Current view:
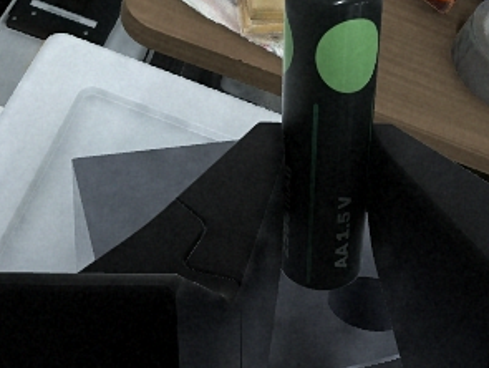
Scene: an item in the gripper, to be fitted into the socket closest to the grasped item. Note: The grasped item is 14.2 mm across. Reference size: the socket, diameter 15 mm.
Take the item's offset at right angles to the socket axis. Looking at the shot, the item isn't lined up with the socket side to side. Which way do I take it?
Right
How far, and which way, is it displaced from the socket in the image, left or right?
9.2 mm left
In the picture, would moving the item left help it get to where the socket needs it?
No
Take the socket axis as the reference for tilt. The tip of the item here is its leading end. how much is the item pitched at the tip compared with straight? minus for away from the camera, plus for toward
-4°
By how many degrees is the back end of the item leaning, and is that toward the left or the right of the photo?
2°, toward the left.
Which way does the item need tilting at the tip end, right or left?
Left
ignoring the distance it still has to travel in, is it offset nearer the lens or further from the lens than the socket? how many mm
nearer the lens, 3.4 mm
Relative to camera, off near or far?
Near
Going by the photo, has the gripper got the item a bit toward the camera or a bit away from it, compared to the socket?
A bit toward the camera, 3.4 mm.
